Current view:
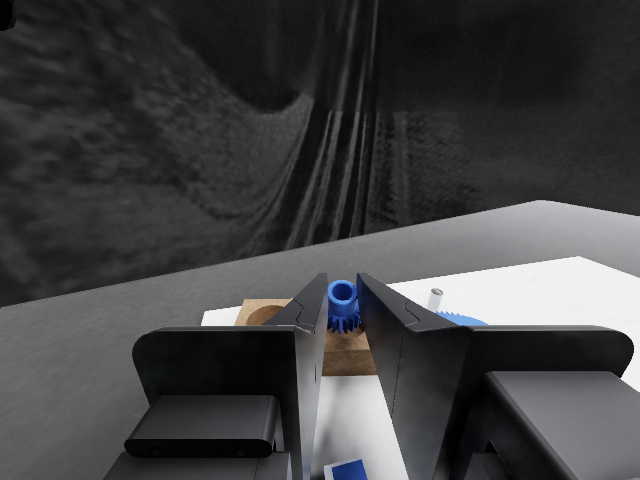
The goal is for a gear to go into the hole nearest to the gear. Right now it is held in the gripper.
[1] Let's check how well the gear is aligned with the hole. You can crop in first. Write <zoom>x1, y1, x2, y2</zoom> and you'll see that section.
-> <zoom>290, 250, 390, 350</zoom>
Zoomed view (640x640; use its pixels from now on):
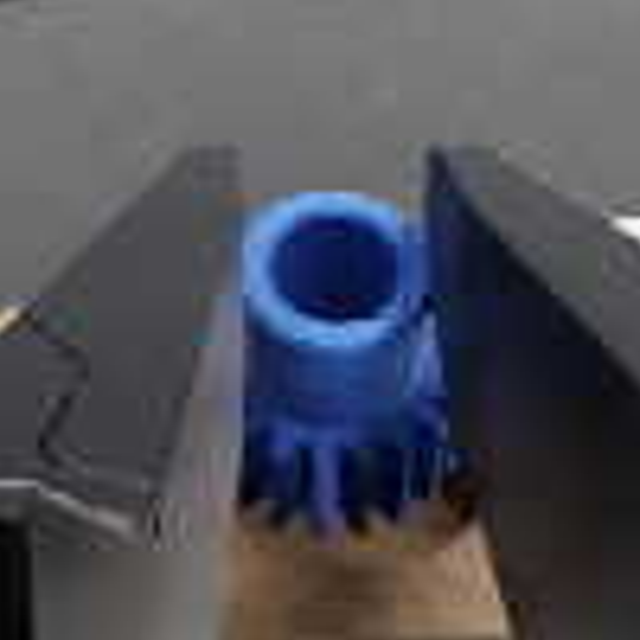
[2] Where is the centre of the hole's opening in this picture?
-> (343, 448)
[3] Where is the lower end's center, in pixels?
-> (324, 416)
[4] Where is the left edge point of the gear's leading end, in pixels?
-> (195, 400)
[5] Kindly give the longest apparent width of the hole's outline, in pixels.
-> 298 px
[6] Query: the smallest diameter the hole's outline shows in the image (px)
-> 213 px
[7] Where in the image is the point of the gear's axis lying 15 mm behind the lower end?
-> (332, 310)
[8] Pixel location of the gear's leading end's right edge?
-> (456, 433)
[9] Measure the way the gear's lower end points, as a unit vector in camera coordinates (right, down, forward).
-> [0.02, 0.78, 0.62]
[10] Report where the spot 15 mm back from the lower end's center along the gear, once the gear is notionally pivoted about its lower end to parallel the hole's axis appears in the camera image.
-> (336, 275)
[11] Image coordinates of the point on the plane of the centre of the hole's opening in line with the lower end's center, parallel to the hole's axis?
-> (322, 442)
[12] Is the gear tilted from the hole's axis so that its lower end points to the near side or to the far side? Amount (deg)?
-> far side, 15 degrees
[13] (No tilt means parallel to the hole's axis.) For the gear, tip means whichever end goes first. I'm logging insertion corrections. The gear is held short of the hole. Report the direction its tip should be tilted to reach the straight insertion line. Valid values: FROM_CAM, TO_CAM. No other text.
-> TO_CAM
